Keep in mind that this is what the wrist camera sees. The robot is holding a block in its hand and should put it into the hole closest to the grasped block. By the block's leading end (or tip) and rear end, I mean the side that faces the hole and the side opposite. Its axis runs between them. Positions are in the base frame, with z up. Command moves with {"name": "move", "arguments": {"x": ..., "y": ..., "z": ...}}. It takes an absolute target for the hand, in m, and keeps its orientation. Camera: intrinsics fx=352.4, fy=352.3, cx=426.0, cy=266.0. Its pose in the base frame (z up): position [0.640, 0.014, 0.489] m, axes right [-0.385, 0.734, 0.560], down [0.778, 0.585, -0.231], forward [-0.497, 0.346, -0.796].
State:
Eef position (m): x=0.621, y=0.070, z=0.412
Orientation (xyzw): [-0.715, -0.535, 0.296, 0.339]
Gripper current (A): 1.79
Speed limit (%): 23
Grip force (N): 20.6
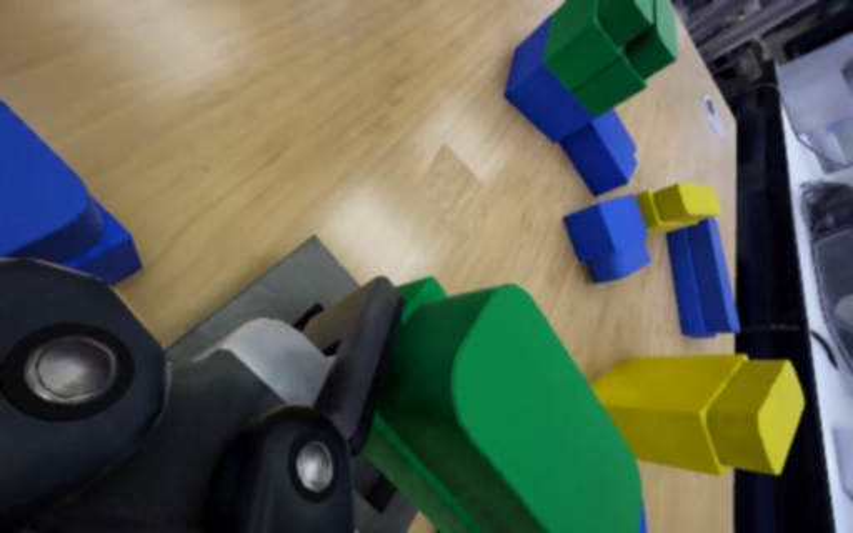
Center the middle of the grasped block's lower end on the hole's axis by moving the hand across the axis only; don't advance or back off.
{"name": "move", "arguments": {"x": 0.623, "y": 0.065, "z": 0.412}}
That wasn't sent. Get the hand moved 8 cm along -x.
{"name": "move", "arguments": {"x": 0.541, "y": 0.070, "z": 0.412}}
